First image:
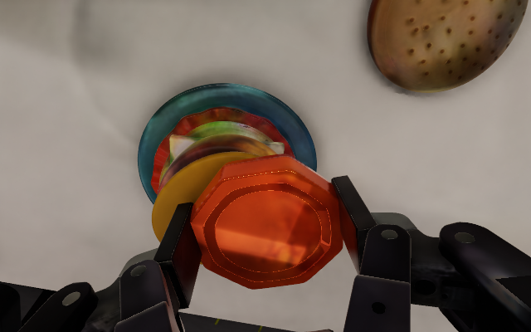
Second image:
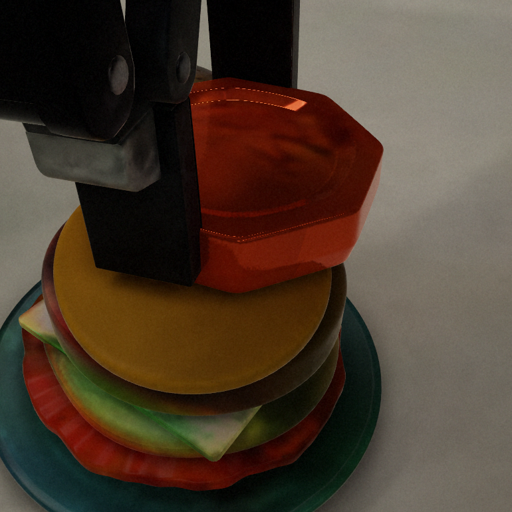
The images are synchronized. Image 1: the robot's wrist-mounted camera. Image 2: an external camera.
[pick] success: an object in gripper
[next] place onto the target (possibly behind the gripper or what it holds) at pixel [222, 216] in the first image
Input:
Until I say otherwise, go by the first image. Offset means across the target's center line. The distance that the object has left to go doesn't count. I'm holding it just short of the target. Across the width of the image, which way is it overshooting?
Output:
To the right.
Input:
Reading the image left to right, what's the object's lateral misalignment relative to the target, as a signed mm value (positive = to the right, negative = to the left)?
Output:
+20 mm
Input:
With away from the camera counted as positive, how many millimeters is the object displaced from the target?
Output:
-2 mm
